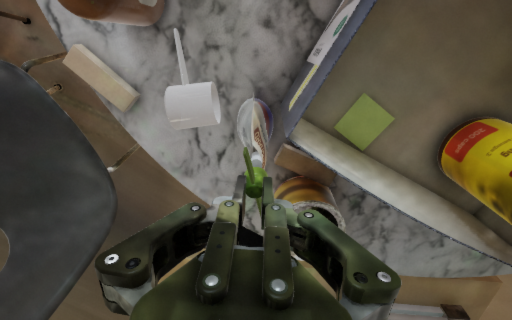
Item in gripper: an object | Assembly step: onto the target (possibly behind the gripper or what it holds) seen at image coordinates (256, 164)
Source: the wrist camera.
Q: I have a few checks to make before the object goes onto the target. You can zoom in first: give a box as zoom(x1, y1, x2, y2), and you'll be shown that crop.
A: zoom(190, 130, 290, 230)
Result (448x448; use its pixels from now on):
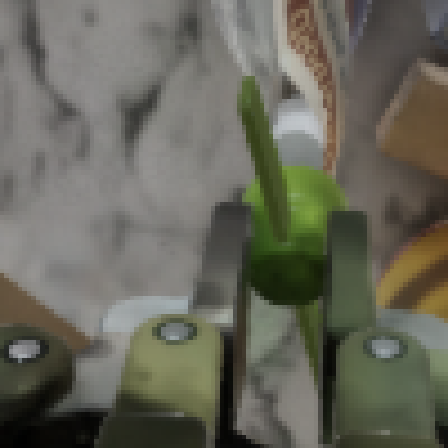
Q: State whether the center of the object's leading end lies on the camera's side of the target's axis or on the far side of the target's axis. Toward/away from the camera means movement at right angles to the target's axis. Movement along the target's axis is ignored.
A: far side
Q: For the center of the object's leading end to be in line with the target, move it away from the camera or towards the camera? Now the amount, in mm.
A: towards, 4.5 mm
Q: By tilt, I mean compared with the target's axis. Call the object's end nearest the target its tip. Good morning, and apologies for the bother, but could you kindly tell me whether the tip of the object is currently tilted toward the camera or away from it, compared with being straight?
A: Toward
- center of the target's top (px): [296, 156]
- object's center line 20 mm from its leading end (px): [290, 278]
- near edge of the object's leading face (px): [298, 159]
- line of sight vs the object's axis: 38 degrees
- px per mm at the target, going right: 5.7
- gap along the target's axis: 7.5 mm
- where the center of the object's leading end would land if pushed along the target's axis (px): [297, 179]
